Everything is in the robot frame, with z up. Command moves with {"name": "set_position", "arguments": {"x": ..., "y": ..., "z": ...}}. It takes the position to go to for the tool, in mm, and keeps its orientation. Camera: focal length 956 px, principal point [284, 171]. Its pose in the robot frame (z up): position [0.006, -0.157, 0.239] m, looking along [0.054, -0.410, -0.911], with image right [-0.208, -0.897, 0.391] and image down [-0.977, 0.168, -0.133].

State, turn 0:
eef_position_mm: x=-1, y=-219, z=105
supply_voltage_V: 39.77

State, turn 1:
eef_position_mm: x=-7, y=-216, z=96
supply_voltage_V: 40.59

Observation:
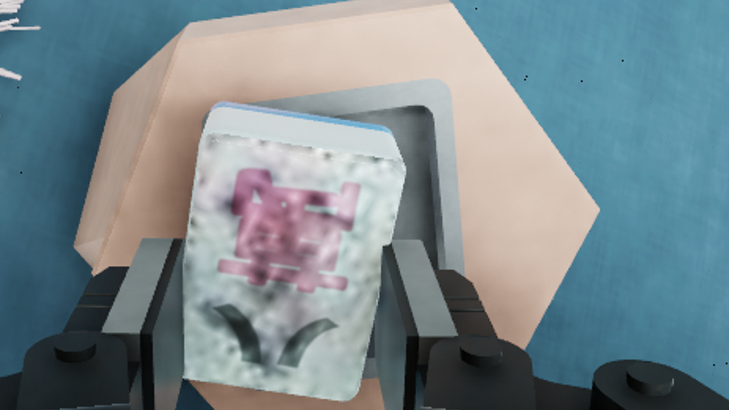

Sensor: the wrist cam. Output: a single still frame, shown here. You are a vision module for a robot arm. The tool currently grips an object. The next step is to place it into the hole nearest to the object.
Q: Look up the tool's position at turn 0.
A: x=-1, y=-219, z=105
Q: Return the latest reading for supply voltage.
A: 40.59 V
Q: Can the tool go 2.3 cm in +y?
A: {"name": "set_position", "arguments": {"x": -7, "y": -193, "z": 96}}
